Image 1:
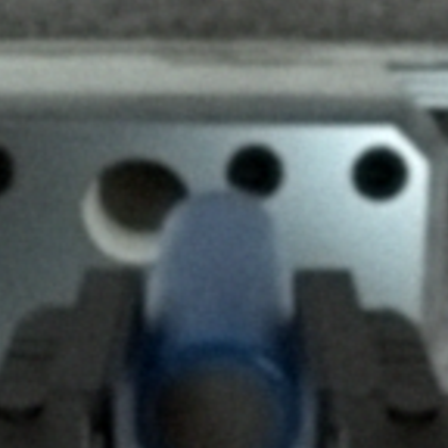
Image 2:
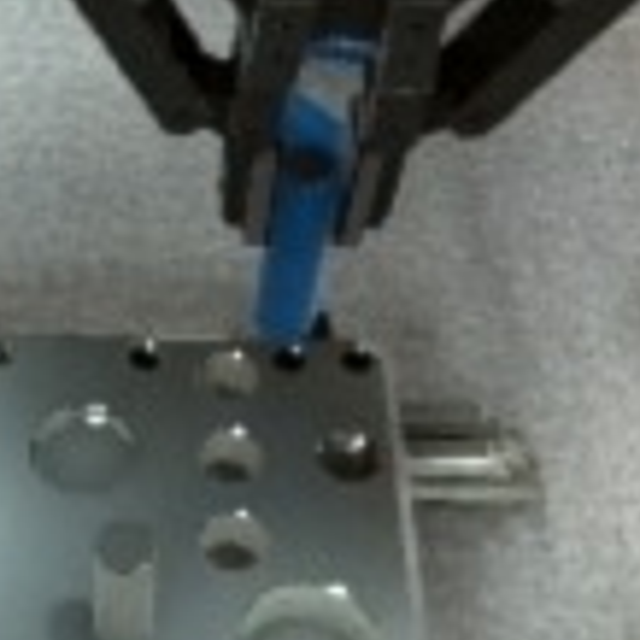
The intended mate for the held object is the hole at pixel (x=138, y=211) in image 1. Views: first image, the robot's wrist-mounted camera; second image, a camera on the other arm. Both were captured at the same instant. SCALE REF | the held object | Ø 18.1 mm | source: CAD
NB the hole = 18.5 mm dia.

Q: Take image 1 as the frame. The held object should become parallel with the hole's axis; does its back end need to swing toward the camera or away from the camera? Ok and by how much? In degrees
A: away, 0.8 deg

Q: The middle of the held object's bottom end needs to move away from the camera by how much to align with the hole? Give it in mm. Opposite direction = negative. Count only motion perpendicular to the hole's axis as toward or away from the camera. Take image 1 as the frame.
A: 4.1

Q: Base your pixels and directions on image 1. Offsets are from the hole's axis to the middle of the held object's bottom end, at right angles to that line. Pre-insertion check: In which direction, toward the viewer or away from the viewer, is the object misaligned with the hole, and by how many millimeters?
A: Toward the viewer, 4.1 mm

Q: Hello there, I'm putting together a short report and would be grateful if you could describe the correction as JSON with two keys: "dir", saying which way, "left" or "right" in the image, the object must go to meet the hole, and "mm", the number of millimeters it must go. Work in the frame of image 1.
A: {"dir": "left", "mm": 13.7}
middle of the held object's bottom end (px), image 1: (220, 245)
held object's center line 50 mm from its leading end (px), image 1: (217, 373)
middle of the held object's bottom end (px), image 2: (281, 319)
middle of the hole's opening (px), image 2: (227, 377)
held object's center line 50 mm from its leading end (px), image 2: (302, 200)
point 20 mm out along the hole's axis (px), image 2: (232, 337)
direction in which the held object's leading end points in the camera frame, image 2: [0.04, 0.60, 0.80]
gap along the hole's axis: 26.0 mm
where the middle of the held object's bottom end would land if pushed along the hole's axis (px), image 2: (271, 371)
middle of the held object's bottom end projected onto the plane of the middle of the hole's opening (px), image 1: (221, 198)

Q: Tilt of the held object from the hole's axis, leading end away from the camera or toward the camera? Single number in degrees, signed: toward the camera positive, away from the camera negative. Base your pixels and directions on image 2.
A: 0.8
